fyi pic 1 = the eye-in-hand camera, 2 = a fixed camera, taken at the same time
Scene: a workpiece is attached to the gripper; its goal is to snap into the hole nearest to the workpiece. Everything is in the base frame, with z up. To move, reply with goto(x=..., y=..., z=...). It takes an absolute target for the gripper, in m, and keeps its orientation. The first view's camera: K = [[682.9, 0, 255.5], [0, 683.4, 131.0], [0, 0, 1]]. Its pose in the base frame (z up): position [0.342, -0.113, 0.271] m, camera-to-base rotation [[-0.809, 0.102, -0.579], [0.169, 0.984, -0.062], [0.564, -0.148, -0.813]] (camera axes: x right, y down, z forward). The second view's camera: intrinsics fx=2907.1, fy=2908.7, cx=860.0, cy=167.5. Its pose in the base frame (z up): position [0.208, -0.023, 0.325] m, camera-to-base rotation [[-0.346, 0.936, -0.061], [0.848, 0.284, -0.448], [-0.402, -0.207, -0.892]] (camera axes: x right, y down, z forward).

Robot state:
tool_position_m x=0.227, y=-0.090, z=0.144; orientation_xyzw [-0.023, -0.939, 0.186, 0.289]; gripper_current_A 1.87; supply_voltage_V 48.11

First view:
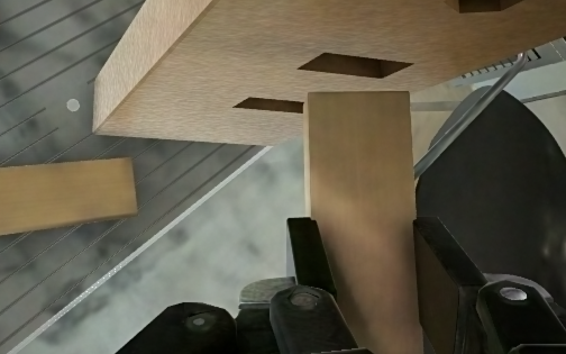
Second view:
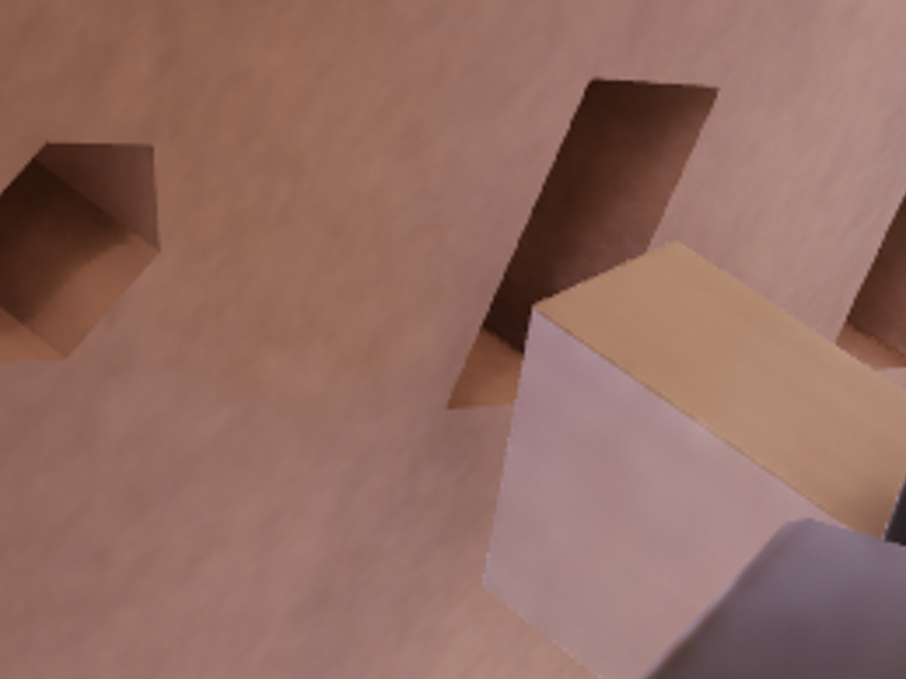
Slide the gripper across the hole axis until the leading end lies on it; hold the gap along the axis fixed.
goto(x=0.218, y=-0.088, z=0.135)
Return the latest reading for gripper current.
1.87 A
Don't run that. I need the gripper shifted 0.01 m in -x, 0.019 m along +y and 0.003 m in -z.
goto(x=0.217, y=-0.071, z=0.141)
